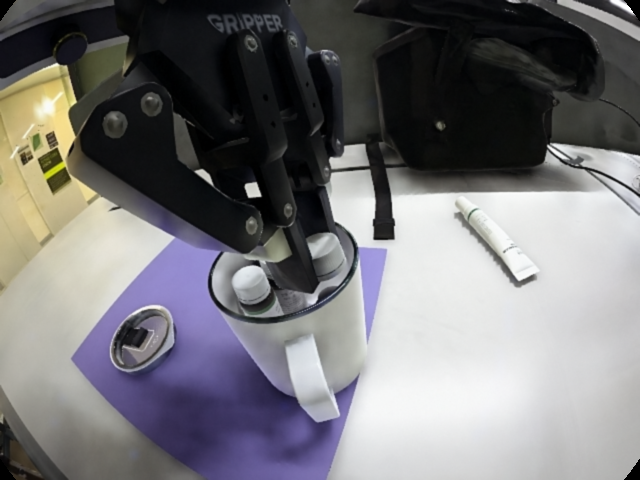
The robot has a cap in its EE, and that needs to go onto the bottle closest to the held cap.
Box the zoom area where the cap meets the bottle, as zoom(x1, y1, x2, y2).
zoom(280, 220, 400, 340)
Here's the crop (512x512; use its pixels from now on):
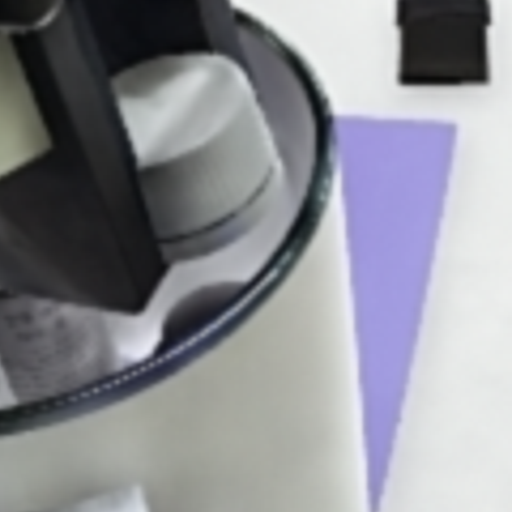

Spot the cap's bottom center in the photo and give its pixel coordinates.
[192, 199]

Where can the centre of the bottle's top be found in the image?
[223, 326]

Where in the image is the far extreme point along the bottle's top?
[213, 282]

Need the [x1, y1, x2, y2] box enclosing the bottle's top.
[160, 280, 286, 376]

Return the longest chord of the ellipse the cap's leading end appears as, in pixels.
189 px

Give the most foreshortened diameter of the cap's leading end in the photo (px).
112 px

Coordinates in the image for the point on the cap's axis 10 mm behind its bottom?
[163, 131]

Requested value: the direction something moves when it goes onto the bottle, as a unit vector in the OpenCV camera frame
[0.17, 0.80, 0.58]

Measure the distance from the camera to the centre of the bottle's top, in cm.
14.6 cm

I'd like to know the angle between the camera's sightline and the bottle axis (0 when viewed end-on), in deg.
42.2°

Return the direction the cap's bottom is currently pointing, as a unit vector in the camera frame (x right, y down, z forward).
[0.33, 0.80, 0.51]

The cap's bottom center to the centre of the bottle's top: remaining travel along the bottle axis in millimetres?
22.2 mm

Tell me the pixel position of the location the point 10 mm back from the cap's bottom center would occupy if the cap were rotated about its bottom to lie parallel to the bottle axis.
[178, 131]

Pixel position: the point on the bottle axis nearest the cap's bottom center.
[196, 198]

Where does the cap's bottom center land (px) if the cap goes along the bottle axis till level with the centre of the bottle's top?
[220, 327]

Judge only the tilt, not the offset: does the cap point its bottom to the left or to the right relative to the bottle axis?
Right

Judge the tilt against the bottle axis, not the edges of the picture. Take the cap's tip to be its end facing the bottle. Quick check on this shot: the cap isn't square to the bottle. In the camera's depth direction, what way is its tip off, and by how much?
Toward the camera, 4.6°
